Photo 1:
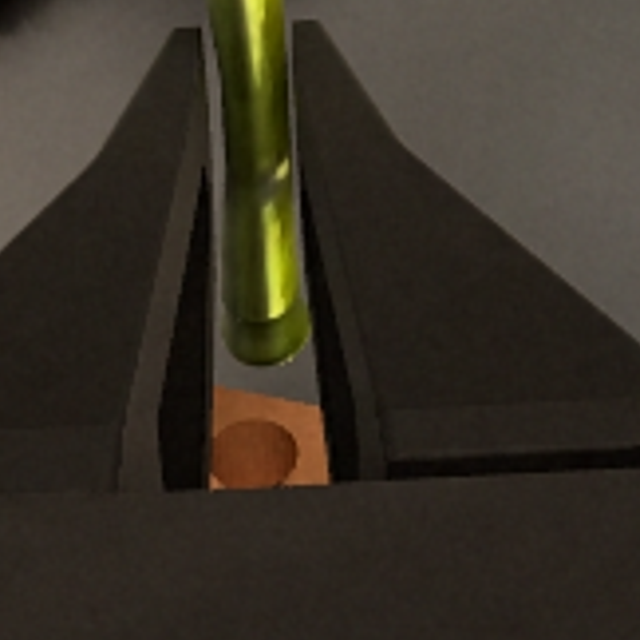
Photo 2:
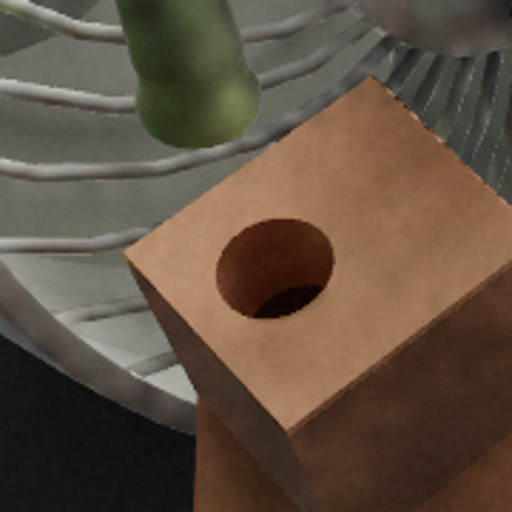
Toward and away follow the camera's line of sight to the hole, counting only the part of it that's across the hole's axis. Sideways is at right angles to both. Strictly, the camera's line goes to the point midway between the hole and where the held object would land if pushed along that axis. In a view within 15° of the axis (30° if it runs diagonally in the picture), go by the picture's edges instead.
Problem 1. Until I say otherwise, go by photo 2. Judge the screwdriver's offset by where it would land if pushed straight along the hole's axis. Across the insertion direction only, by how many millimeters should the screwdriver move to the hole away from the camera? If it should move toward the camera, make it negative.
-3 mm
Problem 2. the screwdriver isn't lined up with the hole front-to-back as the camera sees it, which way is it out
back, away from the camera
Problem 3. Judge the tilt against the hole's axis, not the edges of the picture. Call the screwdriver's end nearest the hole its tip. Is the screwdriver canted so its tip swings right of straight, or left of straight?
Left
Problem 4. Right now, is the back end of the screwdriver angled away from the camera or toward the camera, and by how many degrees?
Away from the camera, 3.3 degrees
